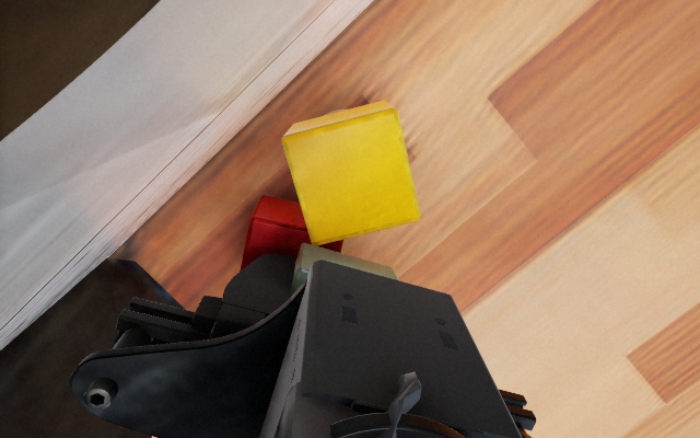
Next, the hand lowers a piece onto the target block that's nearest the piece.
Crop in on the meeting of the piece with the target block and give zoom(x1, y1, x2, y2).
zoom(140, 88, 490, 438)
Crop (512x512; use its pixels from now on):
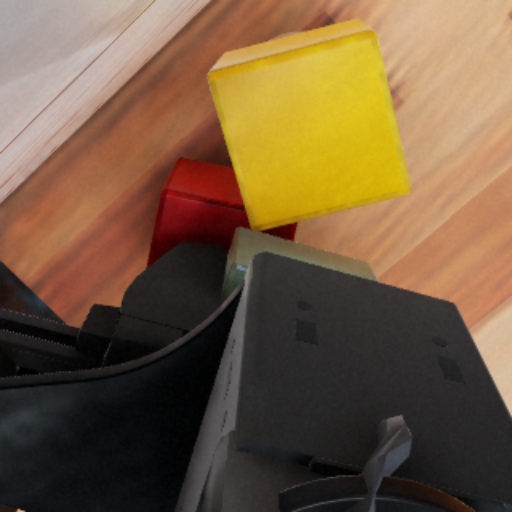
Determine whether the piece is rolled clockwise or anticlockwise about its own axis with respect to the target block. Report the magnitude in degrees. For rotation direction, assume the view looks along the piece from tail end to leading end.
clockwise, 4°
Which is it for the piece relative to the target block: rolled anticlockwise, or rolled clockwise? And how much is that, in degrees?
clockwise, 4°
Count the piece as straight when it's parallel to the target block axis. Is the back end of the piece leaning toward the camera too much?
Yes
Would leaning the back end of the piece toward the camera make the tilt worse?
Yes
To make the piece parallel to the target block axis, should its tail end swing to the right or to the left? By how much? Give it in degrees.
left, 1°
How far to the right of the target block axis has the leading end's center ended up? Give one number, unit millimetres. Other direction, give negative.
15.1
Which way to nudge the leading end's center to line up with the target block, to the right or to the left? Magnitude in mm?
left, 15.1 mm
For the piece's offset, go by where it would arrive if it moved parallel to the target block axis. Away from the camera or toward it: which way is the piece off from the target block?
away
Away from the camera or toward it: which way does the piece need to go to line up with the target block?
toward
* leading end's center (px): [284, 308]
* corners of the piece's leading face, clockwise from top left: [236, 224], [370, 262], [330, 387], [198, 354]
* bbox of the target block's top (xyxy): [136, 188, 299, 339]
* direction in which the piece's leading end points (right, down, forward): [-0.06, -0.19, 0.98]
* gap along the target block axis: 8.2 mm
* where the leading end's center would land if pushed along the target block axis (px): [284, 292]
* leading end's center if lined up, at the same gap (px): [214, 281]
